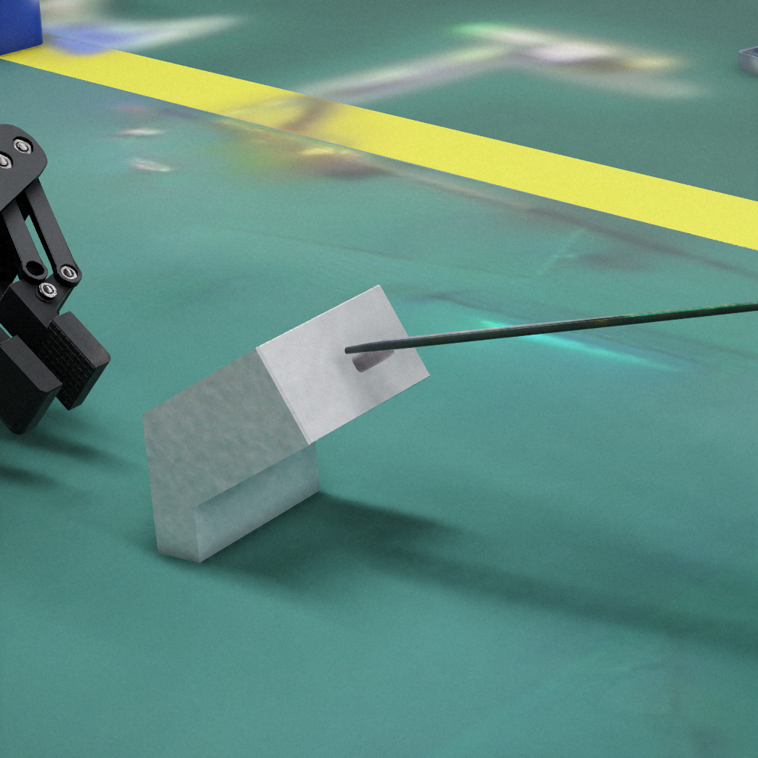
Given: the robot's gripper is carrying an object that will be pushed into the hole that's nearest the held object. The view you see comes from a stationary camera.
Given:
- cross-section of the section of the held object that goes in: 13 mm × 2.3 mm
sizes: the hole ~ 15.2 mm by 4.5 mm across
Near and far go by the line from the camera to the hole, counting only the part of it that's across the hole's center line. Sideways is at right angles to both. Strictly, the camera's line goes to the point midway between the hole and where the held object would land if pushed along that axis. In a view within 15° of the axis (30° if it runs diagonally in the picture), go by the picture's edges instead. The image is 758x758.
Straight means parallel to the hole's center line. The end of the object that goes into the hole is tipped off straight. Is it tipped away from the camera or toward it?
toward
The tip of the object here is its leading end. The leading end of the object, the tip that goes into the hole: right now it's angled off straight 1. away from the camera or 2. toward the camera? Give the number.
2
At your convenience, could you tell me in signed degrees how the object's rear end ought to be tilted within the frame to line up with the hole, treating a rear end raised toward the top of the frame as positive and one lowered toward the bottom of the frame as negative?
+19°
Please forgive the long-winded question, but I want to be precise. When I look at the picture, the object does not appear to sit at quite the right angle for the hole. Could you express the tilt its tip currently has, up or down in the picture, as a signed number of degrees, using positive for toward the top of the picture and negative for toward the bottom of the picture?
+19°
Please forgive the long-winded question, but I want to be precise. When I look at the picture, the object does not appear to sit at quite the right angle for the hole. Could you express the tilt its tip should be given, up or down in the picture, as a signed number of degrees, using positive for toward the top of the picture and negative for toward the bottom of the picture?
-19°
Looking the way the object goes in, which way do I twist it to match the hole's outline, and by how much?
Counterclockwise, 12°
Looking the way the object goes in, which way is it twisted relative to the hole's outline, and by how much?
Clockwise, 12°
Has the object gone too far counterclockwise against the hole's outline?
No
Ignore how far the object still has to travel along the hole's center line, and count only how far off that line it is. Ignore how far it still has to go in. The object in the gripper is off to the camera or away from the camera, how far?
To the camera, 9.8 mm.
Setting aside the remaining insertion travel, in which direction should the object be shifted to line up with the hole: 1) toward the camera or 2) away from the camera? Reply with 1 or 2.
2
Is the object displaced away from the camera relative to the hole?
No
